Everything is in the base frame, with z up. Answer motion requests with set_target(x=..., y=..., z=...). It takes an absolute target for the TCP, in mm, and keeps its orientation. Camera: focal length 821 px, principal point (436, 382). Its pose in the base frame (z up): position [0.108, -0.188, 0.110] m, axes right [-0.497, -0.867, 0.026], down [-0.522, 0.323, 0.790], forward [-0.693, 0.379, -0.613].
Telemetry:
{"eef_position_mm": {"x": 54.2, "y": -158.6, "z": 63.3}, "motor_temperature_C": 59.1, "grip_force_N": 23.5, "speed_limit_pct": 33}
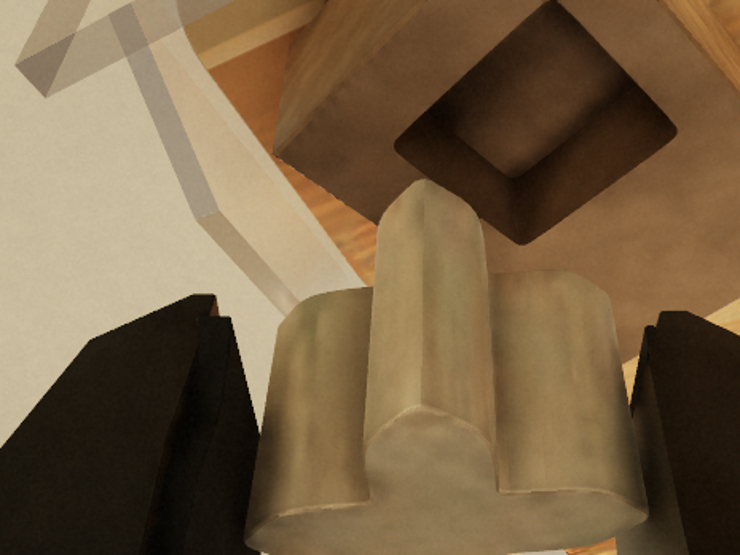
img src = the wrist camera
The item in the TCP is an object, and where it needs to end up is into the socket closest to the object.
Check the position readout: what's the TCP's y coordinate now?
-158.6 mm
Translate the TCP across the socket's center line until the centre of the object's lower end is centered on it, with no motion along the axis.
set_target(x=47.9, y=-169.3, z=63.3)
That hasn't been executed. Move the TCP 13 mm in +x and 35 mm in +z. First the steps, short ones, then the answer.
Now at {"x": 54.2, "y": -158.6, "z": 63.3}
Move by {"x": 13.0, "y": 0.0, "z": 35.0}
x: 54.2 + 13.0 = 67.2
y: -158.6 + 0.0 = -158.6
z: 63.3 + 35.0 = 98.3
Answer: set_target(x=67.2, y=-158.6, z=98.3)
